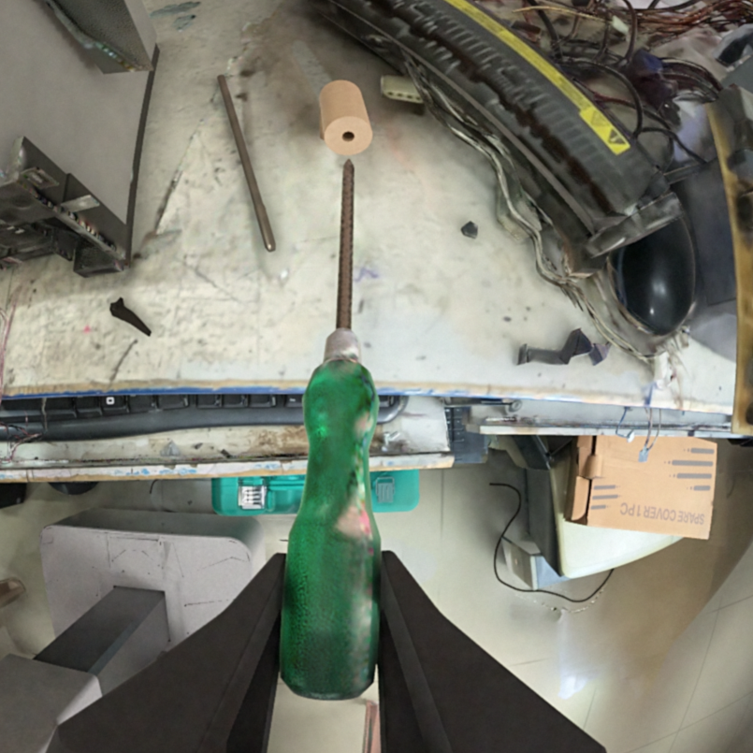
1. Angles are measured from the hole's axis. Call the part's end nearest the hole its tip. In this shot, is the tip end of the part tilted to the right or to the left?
It's tilted to the right.

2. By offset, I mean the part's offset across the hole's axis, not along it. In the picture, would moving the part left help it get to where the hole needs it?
No

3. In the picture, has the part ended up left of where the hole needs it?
Yes

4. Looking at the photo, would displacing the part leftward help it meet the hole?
No
